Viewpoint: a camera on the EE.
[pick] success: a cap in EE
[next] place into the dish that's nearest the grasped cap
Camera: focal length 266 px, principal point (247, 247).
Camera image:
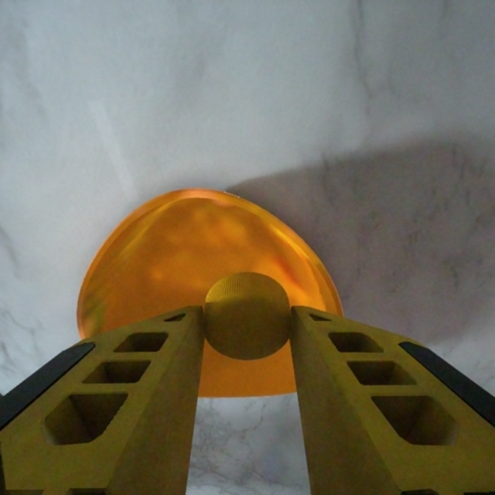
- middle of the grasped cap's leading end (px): (247, 306)
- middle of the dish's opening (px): (216, 330)
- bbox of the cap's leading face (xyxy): [205, 271, 289, 337]
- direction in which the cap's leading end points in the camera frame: [-0.01, -0.46, 0.89]
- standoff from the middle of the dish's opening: 2.2 mm
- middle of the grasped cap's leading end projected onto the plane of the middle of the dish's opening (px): (247, 302)
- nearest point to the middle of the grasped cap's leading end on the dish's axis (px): (216, 335)

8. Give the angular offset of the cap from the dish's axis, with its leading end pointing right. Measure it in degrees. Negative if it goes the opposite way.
0

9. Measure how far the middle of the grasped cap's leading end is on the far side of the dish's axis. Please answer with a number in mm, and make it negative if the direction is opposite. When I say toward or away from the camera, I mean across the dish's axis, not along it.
-15.9

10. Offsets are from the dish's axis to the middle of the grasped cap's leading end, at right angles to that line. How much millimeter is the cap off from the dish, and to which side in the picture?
10.8 mm to the right

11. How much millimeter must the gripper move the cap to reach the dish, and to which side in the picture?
10.8 mm to the left

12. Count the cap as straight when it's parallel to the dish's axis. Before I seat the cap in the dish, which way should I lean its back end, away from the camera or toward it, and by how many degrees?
Away from the camera, by 3 degrees.

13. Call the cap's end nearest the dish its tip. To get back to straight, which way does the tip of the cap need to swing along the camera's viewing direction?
Toward the camera
